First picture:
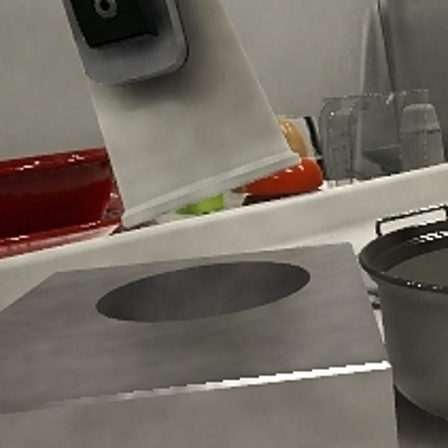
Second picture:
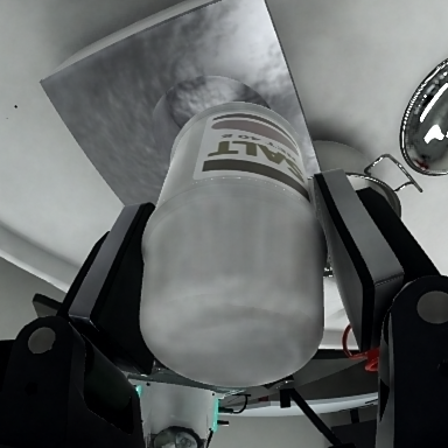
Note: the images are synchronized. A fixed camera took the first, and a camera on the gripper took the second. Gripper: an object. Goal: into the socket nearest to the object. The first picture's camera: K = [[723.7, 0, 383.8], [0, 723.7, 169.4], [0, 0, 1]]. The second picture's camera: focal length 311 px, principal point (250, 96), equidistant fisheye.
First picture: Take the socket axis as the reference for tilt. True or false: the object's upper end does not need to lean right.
false
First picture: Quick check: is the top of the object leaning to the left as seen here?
Yes.
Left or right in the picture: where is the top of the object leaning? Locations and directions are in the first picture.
Left
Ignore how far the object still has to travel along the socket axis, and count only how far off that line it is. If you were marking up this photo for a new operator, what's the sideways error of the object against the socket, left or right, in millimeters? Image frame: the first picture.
Right, 5 mm
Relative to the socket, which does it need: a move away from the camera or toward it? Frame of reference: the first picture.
toward
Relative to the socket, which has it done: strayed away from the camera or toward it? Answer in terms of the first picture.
away
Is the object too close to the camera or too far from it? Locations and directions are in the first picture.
Too far
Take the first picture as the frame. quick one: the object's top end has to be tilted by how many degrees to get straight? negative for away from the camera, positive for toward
+7°
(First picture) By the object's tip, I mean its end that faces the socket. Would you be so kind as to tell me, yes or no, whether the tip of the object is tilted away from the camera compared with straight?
No
